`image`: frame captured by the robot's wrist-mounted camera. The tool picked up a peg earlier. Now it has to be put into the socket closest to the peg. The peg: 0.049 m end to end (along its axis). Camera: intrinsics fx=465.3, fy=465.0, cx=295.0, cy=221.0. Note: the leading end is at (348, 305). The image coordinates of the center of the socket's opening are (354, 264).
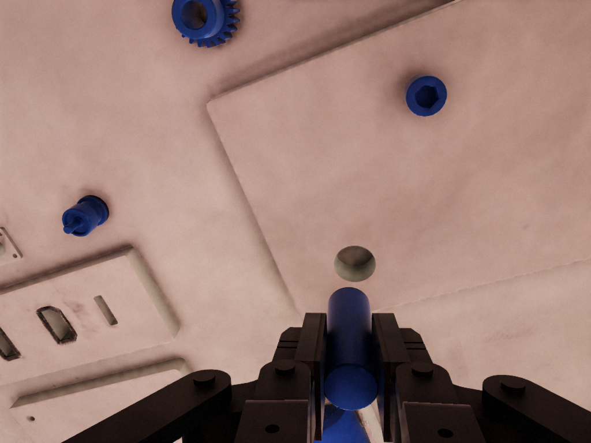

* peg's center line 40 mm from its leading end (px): (350, 368)
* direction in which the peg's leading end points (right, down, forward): [0.10, -0.31, 0.95]
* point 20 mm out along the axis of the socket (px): (354, 290)
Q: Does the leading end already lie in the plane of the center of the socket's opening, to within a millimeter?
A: no
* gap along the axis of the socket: 18.0 mm
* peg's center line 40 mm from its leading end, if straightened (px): (347, 380)
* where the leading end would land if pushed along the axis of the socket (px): (349, 280)
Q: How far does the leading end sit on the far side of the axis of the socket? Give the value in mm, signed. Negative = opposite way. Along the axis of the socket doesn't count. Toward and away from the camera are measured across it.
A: 7.9
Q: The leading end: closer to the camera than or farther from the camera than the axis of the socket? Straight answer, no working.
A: farther
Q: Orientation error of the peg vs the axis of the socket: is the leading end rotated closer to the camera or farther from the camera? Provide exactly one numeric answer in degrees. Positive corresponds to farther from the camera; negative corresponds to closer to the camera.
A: 7
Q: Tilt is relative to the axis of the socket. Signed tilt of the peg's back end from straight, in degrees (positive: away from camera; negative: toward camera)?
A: -7°
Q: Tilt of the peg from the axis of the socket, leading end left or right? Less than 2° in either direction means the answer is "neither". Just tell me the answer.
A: neither
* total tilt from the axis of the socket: 7°
